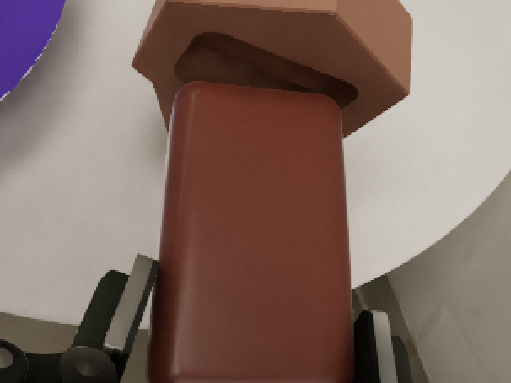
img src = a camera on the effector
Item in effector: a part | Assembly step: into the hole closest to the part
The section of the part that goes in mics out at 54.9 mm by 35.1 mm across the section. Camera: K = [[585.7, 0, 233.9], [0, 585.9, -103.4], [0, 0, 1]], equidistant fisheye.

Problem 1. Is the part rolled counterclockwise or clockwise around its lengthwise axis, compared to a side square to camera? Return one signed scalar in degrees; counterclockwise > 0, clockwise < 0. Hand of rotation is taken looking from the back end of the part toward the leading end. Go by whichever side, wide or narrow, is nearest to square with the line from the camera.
-11
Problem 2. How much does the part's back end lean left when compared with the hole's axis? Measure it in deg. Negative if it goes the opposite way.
-10
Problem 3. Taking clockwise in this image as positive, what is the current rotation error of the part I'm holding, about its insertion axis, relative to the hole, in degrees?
-12°
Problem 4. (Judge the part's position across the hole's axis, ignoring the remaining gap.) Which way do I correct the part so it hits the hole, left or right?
right
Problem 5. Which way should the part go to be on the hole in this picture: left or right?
right
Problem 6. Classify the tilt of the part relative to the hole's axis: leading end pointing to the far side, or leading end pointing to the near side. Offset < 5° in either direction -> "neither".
neither
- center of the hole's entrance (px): [263, 84]
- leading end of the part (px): [253, 104]
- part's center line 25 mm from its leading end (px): [251, 171]
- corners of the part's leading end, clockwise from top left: [188, 75], [332, 91], [309, 127], [179, 114]
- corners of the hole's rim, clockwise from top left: [202, 24], [368, 89], [312, 130], [167, 75]
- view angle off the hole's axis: 60°
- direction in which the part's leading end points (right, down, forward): [0.04, -0.66, 0.75]
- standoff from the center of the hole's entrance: 7.6 mm
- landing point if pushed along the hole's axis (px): [257, 85]
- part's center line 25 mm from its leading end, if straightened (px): [237, 169]
